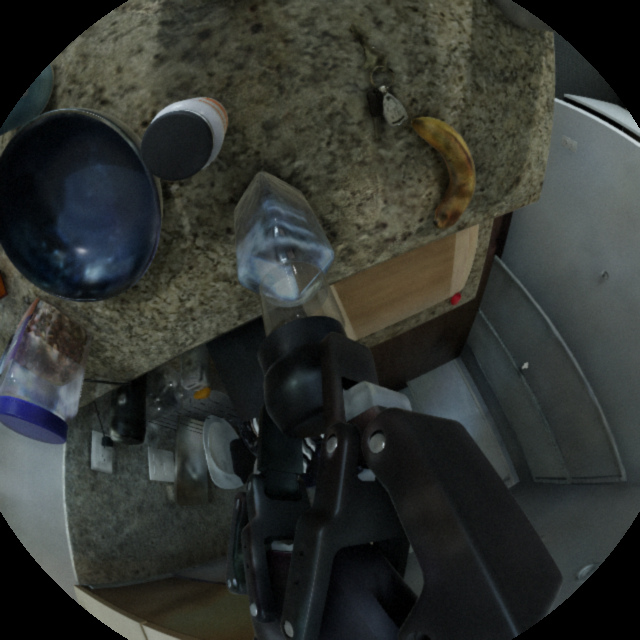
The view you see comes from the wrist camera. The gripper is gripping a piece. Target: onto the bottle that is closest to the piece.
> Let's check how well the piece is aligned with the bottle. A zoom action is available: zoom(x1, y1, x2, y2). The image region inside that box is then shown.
zoom(210, 280, 380, 450)
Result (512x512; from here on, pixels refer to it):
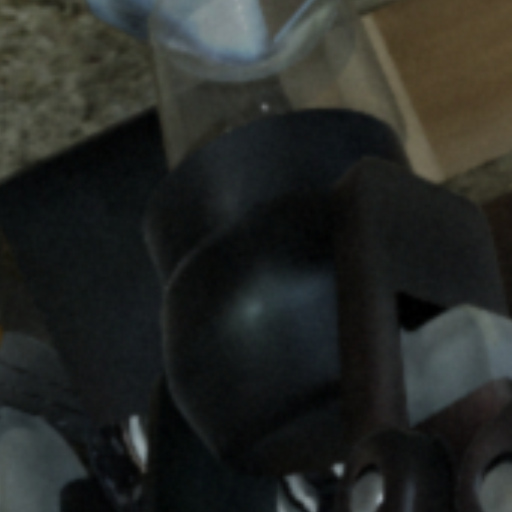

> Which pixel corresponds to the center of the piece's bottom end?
(278, 201)

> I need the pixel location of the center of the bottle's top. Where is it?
(295, 176)

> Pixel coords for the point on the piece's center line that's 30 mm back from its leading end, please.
(338, 354)

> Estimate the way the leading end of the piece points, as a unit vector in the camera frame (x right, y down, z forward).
[-0.34, -0.73, 0.59]

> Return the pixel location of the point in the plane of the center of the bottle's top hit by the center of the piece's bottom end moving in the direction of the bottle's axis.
(269, 173)

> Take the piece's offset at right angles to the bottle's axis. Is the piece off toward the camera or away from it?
toward

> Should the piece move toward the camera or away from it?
away

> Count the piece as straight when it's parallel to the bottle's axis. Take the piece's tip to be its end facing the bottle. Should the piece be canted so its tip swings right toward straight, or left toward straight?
Right

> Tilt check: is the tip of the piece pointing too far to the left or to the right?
left

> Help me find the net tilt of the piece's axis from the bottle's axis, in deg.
4°
